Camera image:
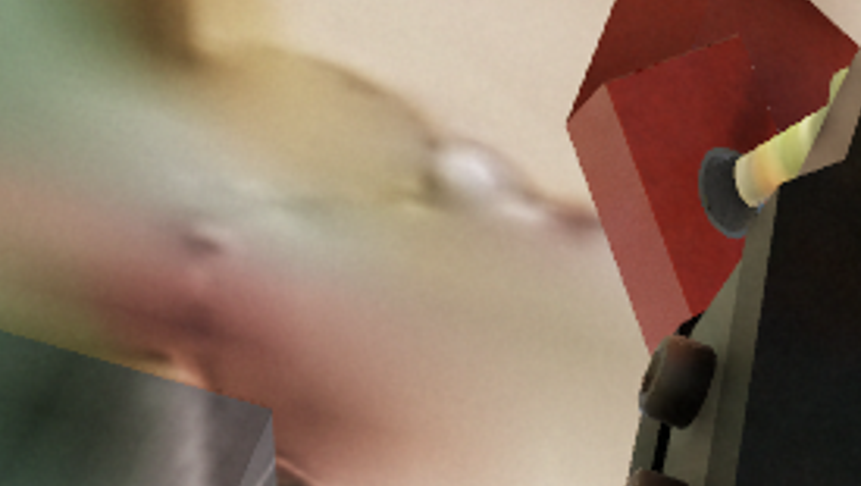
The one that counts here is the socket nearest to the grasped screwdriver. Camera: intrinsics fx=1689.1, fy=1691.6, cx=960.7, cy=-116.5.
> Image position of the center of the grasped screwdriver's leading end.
(748, 182)
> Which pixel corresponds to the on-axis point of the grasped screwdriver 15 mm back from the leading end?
(776, 168)
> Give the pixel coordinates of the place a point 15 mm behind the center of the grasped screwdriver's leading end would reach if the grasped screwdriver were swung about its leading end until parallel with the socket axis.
(774, 170)
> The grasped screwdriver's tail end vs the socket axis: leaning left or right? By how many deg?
1 degree right
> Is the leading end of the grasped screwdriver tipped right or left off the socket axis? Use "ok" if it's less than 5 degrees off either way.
ok
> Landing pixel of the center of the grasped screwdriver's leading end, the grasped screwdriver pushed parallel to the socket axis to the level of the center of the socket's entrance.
(745, 183)
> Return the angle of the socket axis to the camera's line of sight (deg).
12
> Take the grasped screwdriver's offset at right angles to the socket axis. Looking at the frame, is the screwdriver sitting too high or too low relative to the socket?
Too high
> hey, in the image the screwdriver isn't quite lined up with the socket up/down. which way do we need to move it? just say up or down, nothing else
down
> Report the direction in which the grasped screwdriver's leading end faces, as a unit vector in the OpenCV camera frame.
[-0.34, 0.27, 0.90]
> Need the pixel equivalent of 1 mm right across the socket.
7.7
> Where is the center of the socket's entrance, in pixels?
(731, 191)
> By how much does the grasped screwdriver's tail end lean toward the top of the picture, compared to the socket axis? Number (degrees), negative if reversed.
1
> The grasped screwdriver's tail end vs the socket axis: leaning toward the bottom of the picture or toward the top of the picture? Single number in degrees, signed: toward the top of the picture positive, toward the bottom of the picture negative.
1
